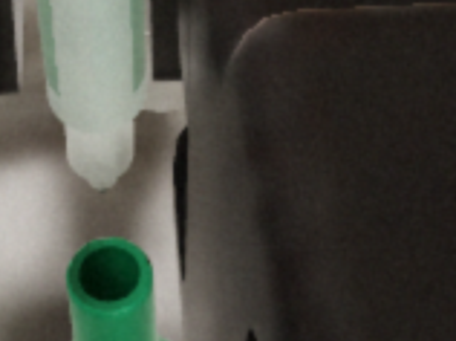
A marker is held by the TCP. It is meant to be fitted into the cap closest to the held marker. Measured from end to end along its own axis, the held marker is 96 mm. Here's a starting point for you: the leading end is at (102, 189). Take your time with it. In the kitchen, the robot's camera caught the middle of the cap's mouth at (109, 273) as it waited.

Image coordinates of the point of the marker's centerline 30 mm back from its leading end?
(95, 43)

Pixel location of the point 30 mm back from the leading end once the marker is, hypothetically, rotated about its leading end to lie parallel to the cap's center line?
(86, 18)

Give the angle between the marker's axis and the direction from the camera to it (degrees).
27°

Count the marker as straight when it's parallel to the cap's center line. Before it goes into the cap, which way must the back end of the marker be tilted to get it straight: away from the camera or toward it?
The back end must be tilted 6° away from the camera.

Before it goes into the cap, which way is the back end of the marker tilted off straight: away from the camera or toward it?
The back end is tilted 6° toward the camera.

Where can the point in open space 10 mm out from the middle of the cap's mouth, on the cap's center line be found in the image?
(105, 228)

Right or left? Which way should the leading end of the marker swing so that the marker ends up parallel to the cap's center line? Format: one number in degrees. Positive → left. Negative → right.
-1

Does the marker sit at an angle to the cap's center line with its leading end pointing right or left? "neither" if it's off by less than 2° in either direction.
neither

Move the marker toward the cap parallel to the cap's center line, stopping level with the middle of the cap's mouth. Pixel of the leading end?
(109, 260)

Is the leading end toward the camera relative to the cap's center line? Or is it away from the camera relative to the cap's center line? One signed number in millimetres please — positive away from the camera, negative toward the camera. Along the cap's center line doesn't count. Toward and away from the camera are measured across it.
1.7

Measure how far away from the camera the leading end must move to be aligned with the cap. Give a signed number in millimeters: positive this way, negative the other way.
-1.7

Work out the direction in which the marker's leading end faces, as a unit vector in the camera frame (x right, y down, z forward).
[0.00, 0.61, 0.79]

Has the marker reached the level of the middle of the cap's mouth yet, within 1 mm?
no

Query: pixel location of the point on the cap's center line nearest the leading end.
(102, 202)

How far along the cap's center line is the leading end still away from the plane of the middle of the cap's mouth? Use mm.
15.3 mm
